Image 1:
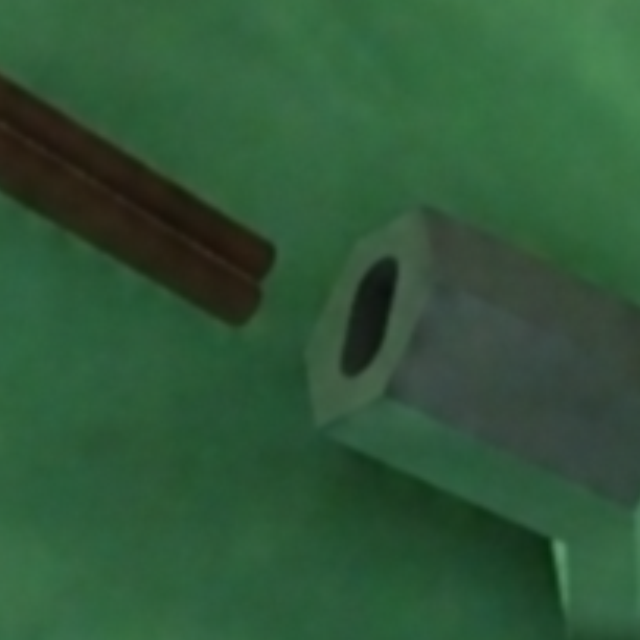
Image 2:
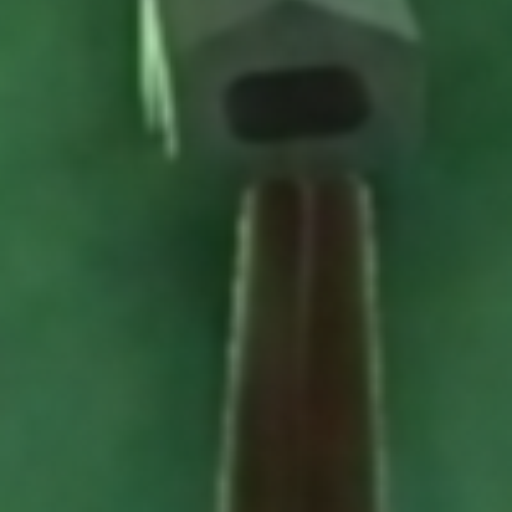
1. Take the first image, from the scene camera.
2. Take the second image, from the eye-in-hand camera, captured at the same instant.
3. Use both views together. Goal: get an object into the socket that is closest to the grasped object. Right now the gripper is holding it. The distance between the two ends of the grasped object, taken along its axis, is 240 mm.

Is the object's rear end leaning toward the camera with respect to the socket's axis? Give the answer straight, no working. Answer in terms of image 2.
yes

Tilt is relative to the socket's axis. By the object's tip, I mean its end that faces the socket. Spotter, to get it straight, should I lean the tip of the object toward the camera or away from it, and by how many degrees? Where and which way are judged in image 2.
Toward the camera, 2°

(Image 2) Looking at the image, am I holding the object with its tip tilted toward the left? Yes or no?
No

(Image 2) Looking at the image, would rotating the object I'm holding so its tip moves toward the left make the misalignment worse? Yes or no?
No

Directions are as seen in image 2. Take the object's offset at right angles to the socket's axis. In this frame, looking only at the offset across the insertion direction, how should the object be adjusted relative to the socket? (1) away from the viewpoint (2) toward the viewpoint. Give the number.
2

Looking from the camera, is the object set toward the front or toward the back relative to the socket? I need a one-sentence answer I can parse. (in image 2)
It is set toward the back.

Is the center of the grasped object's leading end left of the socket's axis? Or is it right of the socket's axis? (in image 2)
left

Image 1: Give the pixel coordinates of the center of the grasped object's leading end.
x=257, y=288

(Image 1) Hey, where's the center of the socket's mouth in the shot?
x=369, y=316

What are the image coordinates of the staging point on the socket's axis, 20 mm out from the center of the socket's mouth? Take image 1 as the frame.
x=146, y=212

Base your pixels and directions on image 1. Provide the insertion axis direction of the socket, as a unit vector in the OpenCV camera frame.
[0.83, 0.38, 0.41]

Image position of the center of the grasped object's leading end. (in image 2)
x=306, y=194

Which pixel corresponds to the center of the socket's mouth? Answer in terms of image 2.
x=295, y=104

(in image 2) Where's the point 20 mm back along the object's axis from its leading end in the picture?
x=304, y=340

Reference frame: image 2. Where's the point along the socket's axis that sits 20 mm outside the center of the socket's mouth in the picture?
x=329, y=234

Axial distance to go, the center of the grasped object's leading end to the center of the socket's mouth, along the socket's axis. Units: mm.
7.8 mm

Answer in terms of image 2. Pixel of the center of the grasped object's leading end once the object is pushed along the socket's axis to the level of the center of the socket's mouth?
x=294, y=146

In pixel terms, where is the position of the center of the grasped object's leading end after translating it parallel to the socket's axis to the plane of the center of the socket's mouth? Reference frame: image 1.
x=343, y=328

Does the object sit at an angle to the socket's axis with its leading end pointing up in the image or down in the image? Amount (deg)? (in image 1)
6° down

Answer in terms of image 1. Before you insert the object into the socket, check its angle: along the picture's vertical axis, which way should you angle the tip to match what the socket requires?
Up
